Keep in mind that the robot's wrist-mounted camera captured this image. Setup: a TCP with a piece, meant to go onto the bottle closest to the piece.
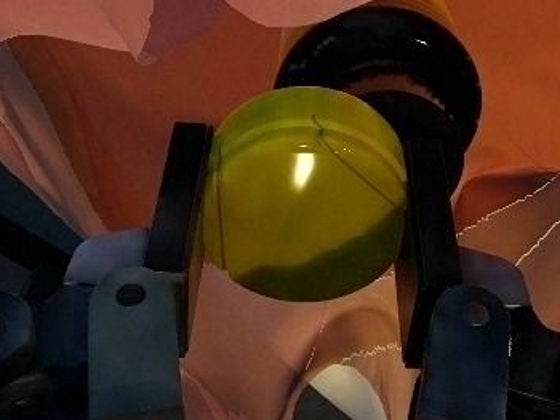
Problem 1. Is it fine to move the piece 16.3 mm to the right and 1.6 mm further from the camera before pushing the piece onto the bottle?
No. Swing the piece's tail end 7° nearer to the camera, pivoting on its leading end. Then make that move, and slide it straight on.
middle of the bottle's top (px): (386, 162)
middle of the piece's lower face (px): (306, 171)
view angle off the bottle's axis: 28°
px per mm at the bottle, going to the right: 4.8
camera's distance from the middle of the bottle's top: 17.6 cm
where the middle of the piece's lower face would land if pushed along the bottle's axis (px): (306, 160)
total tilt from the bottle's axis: 7°
